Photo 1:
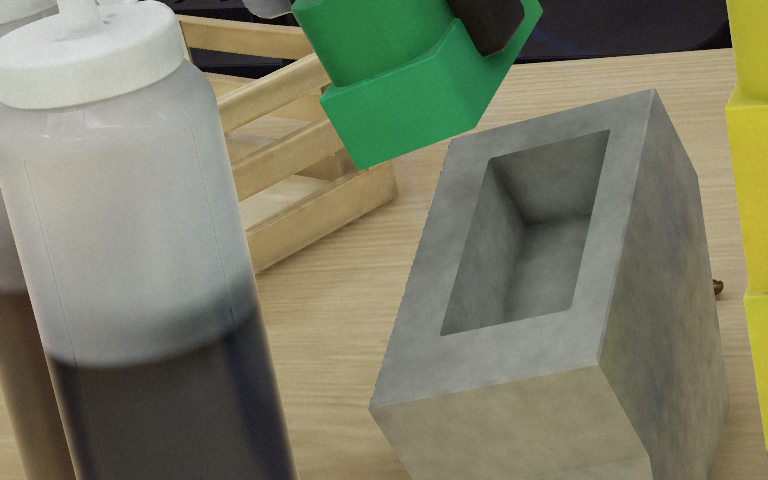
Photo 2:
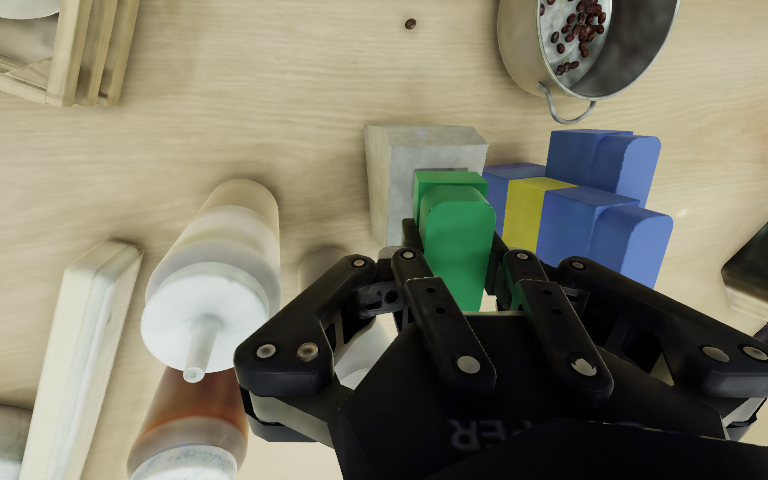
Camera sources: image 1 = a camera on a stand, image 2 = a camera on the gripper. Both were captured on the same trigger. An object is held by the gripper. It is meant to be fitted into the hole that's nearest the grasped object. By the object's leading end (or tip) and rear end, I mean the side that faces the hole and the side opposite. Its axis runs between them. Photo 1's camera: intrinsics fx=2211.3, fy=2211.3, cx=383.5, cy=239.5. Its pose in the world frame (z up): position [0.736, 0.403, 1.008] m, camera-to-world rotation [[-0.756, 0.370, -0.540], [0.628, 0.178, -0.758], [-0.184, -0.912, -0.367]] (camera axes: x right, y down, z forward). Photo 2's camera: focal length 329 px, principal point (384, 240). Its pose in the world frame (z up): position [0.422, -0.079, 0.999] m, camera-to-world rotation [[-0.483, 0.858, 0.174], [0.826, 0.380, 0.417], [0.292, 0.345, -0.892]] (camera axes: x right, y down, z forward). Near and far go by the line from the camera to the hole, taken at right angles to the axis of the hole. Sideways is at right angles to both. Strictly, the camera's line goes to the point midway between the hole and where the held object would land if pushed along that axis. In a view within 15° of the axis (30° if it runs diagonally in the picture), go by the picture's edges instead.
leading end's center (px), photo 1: (454, 88)
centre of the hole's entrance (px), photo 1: (527, 229)
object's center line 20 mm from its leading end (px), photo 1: (413, 14)
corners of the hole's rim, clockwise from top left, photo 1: (489, 158), (610, 128), (570, 309), (438, 336)
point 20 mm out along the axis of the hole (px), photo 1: (492, 166)
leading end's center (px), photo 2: (440, 229)
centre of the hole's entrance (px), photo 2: (434, 214)
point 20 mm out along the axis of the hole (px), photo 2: (441, 232)
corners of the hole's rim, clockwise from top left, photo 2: (413, 168), (468, 167), (451, 251), (405, 253)
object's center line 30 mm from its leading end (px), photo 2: (451, 257)
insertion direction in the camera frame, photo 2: [-0.11, -0.62, 0.78]
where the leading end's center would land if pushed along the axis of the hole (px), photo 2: (427, 195)
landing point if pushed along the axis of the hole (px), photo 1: (514, 197)
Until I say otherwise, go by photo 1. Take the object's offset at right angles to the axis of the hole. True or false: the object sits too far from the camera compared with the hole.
True
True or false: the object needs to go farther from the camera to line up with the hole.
False
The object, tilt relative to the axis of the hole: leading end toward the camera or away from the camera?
toward
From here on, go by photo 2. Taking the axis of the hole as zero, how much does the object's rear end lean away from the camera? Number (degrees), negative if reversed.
-13.1
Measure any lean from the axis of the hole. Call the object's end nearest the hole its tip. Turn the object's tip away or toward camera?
toward
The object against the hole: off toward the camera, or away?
toward the camera
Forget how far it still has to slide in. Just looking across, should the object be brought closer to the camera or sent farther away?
farther away
